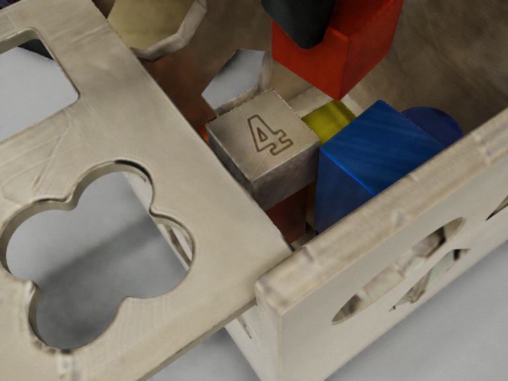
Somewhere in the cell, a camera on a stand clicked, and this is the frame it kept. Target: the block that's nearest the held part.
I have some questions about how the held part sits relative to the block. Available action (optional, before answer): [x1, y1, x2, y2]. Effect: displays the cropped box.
[180, 0, 480, 300]
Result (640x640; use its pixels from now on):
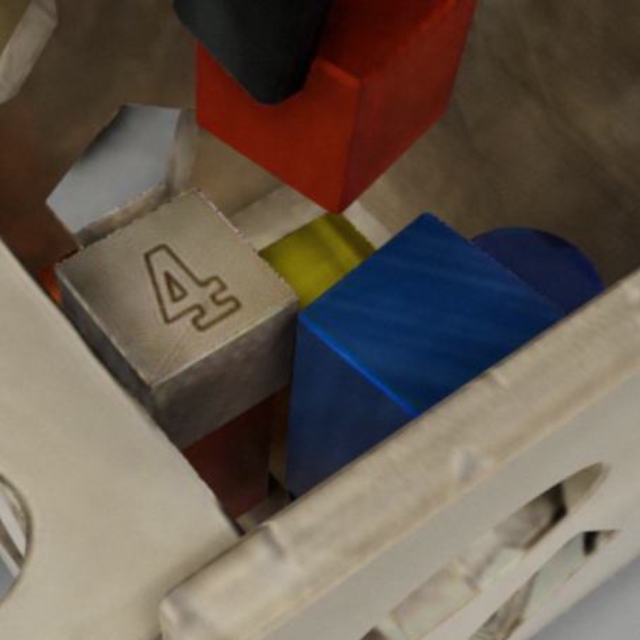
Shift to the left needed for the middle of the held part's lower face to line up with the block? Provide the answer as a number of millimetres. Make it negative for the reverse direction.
-3.6
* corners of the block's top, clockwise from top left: (220, 269), (335, 203), (428, 296), (309, 370)
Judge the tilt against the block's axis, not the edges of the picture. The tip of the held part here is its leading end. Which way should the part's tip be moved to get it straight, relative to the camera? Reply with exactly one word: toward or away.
toward
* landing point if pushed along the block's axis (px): (303, 286)
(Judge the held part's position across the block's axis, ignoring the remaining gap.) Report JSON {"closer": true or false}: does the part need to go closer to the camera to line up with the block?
{"closer": false}
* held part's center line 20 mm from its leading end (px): (335, 18)
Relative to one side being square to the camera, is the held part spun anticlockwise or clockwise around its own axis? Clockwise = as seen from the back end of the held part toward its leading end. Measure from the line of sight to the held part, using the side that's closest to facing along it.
clockwise
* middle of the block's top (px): (323, 282)
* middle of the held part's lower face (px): (321, 117)
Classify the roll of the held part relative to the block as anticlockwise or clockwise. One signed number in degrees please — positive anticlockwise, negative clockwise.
14.1
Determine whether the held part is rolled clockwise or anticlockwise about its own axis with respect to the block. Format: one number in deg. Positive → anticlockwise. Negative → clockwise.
14.1
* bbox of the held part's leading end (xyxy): [192, 25, 449, 221]
